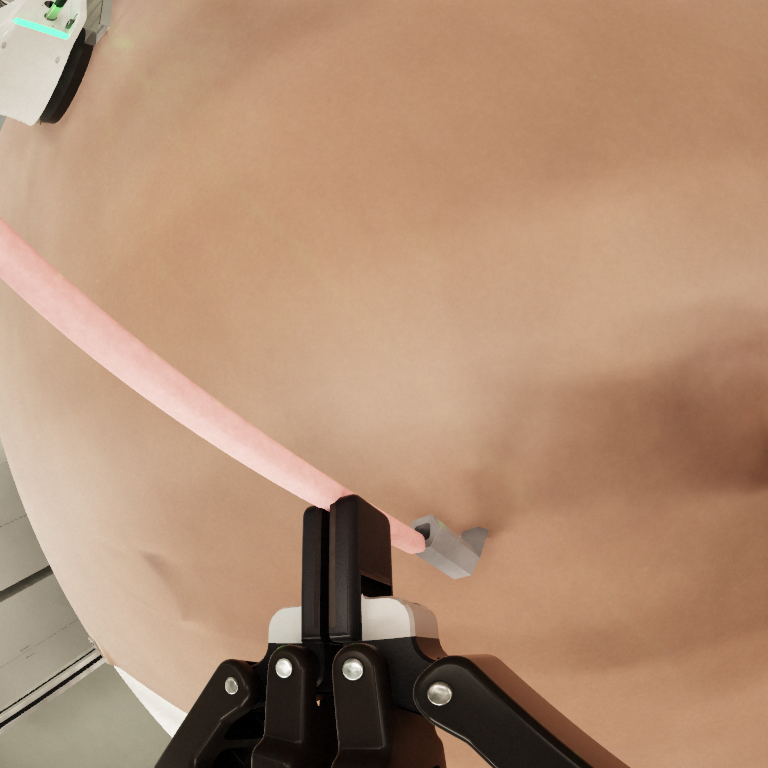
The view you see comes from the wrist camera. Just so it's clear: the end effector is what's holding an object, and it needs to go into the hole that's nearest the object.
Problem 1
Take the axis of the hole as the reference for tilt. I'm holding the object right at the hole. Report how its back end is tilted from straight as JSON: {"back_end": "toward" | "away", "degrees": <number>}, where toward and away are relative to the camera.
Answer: {"back_end": "toward", "degrees": 19.5}
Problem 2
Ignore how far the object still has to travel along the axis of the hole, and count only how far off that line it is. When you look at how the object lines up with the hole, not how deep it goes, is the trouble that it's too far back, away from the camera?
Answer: No
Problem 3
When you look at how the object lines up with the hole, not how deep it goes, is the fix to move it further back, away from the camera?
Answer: Yes
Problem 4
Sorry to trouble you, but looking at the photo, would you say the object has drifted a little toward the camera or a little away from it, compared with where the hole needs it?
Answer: toward
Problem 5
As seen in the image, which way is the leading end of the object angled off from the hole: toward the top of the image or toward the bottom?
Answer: top
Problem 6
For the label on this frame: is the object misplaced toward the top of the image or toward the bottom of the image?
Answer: Bottom
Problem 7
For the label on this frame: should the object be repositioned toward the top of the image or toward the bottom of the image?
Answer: Top
